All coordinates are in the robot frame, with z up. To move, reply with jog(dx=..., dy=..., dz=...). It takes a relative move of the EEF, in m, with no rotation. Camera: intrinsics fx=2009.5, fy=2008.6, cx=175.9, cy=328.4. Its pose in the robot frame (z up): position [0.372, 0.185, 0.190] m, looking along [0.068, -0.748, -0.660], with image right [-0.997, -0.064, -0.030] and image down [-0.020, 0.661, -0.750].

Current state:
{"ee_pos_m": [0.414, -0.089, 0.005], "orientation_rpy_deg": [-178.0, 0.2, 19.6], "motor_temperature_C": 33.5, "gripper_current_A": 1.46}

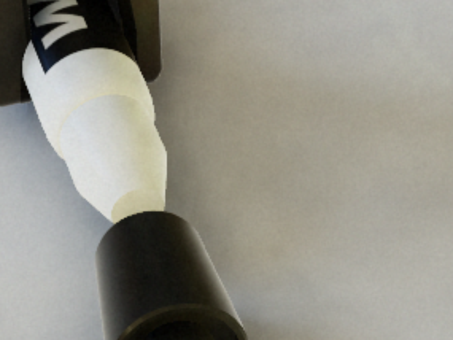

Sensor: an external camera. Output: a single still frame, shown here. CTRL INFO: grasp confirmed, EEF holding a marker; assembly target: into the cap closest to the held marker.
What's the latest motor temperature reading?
33.5 C
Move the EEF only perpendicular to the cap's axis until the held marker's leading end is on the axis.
jog(dx=0.000, dy=0.000, dz=0.000)
